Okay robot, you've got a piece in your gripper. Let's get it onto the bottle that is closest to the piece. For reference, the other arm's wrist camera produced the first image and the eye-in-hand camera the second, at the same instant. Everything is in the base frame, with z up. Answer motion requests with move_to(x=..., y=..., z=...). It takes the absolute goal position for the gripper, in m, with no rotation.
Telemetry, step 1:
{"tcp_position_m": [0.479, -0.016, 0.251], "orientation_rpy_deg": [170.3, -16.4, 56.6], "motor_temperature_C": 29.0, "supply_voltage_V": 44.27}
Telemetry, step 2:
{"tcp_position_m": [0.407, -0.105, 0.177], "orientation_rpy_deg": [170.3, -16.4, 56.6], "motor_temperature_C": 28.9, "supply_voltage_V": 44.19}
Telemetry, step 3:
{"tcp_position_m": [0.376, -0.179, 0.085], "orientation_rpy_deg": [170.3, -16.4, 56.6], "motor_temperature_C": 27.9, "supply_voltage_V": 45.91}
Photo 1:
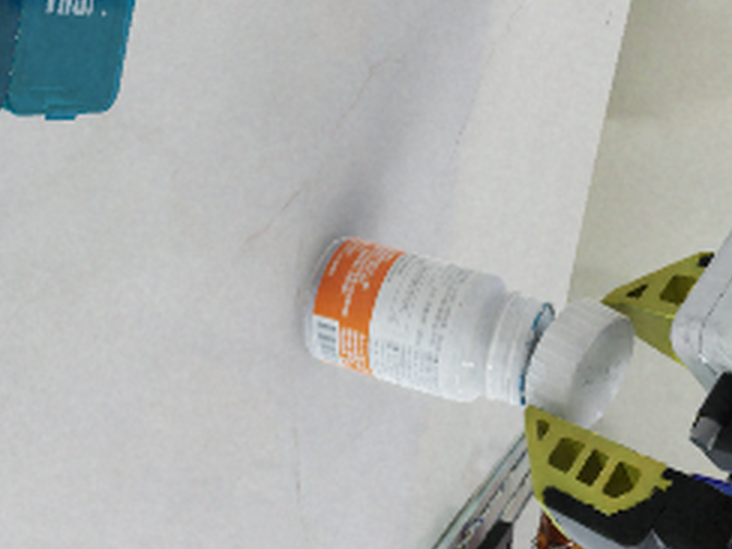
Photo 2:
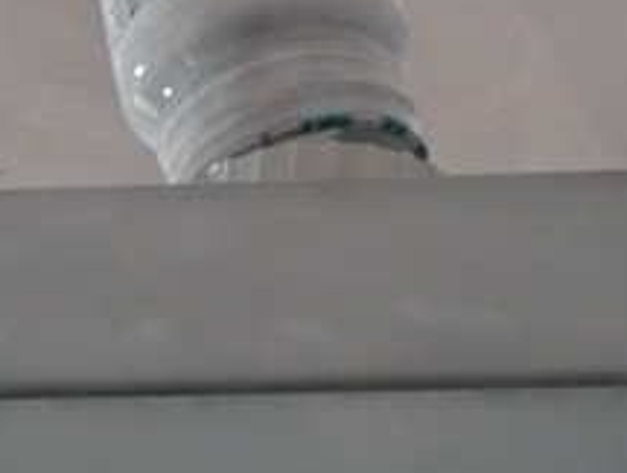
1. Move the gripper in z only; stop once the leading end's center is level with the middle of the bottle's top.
move_to(x=0.376, y=-0.179, z=0.077)

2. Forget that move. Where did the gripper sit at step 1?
[0.479, -0.016, 0.251]

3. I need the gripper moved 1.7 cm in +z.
move_to(x=0.376, y=-0.179, z=0.102)
